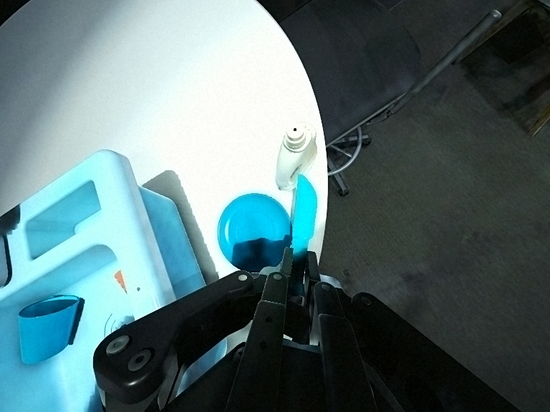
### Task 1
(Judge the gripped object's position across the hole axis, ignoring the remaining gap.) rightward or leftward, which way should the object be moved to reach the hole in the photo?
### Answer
leftward
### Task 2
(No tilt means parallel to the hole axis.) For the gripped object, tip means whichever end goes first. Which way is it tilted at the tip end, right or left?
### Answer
right
